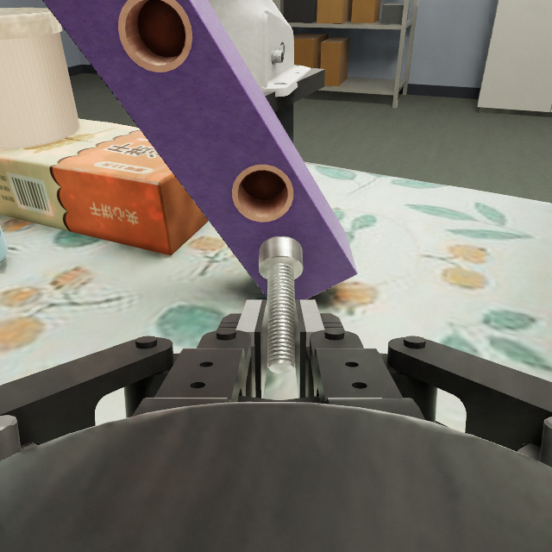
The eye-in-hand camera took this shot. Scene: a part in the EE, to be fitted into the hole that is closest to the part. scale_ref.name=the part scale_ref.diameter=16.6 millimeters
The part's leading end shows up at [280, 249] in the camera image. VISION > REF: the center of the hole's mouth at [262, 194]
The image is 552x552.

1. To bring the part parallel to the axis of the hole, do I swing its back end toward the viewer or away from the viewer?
toward

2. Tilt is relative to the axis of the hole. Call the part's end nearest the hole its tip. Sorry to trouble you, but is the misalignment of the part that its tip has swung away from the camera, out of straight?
No

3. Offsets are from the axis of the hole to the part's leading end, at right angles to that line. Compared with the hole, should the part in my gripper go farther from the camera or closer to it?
It should go closer to the camera.

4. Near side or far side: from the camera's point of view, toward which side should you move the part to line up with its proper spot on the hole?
Near side

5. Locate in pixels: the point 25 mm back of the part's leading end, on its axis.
[281, 303]

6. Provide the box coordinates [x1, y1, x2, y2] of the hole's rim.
[237, 170, 287, 217]

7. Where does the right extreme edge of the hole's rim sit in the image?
[287, 194]

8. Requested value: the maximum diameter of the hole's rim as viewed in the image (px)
50

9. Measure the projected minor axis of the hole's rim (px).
47

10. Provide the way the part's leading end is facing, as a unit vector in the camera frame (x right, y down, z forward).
[0.00, -0.80, 0.60]

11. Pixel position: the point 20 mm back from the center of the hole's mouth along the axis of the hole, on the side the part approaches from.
[261, 215]

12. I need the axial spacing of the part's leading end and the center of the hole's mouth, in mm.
22.1

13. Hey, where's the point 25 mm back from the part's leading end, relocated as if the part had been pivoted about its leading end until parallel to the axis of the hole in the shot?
[281, 284]

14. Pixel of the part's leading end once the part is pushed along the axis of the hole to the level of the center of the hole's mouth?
[280, 224]
